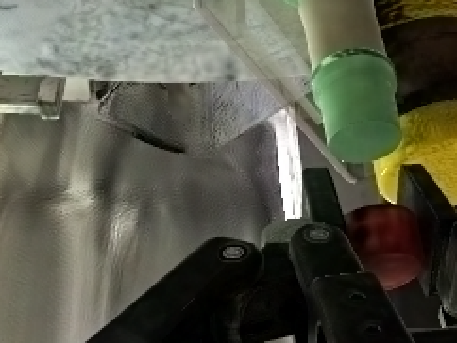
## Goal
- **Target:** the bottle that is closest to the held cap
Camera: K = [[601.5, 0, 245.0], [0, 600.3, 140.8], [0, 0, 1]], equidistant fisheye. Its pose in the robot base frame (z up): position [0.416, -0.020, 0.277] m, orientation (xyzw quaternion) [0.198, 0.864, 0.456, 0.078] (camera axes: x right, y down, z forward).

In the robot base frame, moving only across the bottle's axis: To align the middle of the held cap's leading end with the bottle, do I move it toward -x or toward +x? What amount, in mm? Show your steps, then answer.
Move to the right ≈ 2.3 mm, along [-0.99, 0.16, 0.00]
Move away from the viewer ≈ -0.3 mm, along [0.16, 0.99, 0.00]
x: 2.3 × -0.99 + -0.3 × 0.16 = -2.3 mm
=> -x, 2.3 mm
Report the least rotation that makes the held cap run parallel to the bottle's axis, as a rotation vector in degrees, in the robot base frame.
[-5, 2, 0]
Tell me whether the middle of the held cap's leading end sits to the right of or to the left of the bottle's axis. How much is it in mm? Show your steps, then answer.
Leading end at (372, 228), bottle at (365, 142)
Gap along the axis ≈ 26.6 mm
Pushed straight on, it lands at (357, 144)
Its miss has a component of 8.1 px to the left
Scale that way ≈ 3.51 px/mm
Offset = 8.1 / 3.51 = 2.3 mm
=> Left, 2.3 mm
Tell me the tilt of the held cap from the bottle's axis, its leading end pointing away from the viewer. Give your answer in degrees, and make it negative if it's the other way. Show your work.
Leading end at (372, 228)
10 mm back along its center line: (378, 262)
If it were straight, that would be at (378, 263)
The difference has a component of 1.3 px toward the viewer
At about 1.46 px/mm, that's 1.3 / 1.46 = 0.9 mm
Its tail end leans asin(0.9 / 10) = 5° that way, so its leading end points away from the viewer
=> +5
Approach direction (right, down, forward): [-0.05, -0.82, 0.57]
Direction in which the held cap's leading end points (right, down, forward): [-0.04, -0.76, 0.64]
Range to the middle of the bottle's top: 17.1 cm
